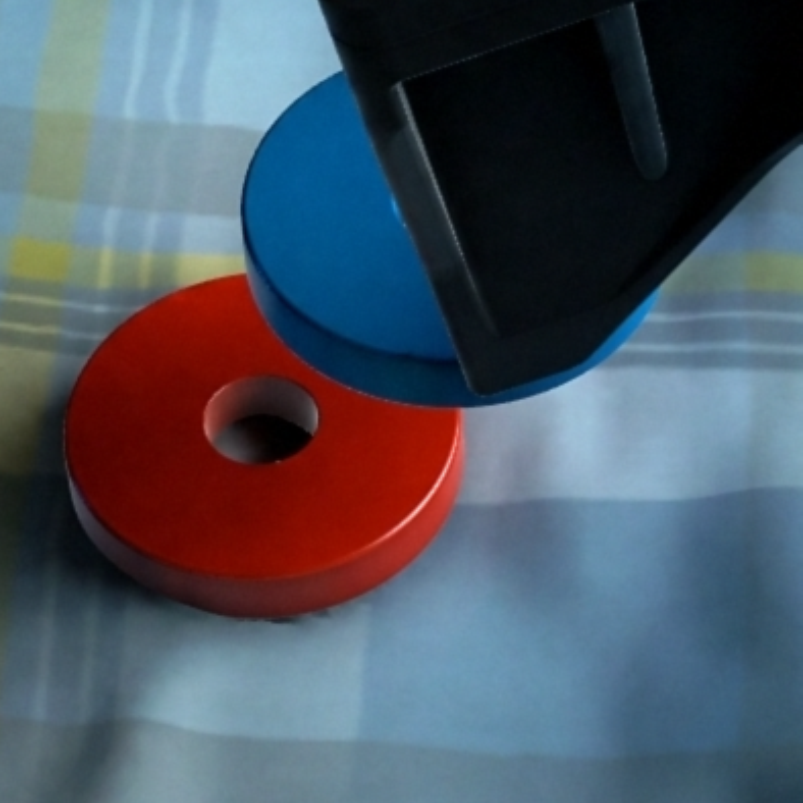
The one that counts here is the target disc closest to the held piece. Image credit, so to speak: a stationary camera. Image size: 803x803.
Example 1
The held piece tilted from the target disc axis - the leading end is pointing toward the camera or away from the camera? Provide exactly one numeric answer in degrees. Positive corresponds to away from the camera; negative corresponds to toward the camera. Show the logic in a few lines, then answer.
If it were straight, the held piece would be seen about 42° from end-on
It's seen about 41° from end-on
Its back end leans 42 - 41 = 1° toward the camera, so its leading end points away from the camera
Final answer: 1

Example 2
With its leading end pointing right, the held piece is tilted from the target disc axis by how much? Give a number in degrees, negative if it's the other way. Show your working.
Leading end at (455, 246)
10 mm back along its center line: (453, 184)
If it were straight, that would be at (451, 183)
The difference has a component of 1.3 px right
At about 9.57 px/mm, that's 1.3 / 9.57 = 0.1 mm
Its back end leans asin(0.1 / 10) = 1° that way, so its leading end points left
Final answer: -1

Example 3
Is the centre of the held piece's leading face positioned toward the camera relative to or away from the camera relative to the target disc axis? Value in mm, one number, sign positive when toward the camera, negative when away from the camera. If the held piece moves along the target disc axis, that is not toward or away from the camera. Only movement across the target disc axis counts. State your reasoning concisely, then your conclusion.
Leading end at (455, 246), target disc at (261, 418)
Gap along the axis ≈ 29.4 mm
Pushed straight on, it lands at (466, 421)
Its miss has a component of 20.7 px toward the camera
Scale that way ≈ 6.88 px/mm
Offset = 20.7 / 6.88 = 3.0 mm
Final answer: 3.0
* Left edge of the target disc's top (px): (60, 436)
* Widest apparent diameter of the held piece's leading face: 423 px
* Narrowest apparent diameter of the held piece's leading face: 318 px
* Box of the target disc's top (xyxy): [64, 267, 463, 578]
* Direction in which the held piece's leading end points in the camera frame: [0.08, 0.62, 0.78]
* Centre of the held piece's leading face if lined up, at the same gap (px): (240, 245)
